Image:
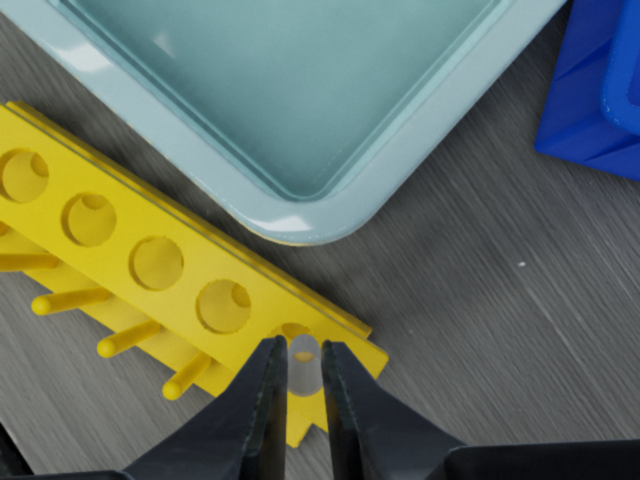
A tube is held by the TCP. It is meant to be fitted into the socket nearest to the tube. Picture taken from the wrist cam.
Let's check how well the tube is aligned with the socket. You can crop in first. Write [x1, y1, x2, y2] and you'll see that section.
[250, 280, 380, 410]
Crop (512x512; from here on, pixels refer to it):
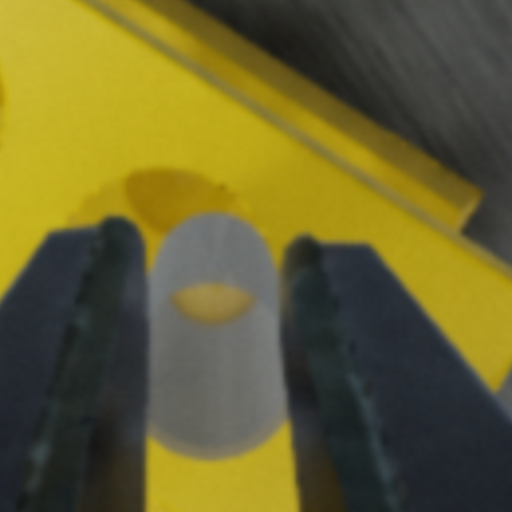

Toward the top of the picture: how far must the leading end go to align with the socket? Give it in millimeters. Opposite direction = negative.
-1.8

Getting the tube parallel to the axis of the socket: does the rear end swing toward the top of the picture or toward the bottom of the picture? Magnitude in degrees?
5 degrees down

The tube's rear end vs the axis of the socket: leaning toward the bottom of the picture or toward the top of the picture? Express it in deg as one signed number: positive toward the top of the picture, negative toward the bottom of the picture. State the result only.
5

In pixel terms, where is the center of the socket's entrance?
(162, 278)

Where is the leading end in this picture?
(214, 267)

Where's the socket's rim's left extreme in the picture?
(53, 279)

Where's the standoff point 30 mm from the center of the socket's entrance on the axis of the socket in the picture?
(150, 337)

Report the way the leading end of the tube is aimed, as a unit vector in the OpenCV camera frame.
[-0.03, 0.11, 0.99]

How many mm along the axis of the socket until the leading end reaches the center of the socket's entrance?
Hard to tell from nearly end-on: about 0 to 15 mm. A side view would settle it.

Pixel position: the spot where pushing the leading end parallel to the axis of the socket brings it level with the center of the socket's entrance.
(214, 260)

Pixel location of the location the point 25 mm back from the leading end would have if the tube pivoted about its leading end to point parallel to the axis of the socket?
(211, 315)

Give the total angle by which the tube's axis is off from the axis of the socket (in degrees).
5
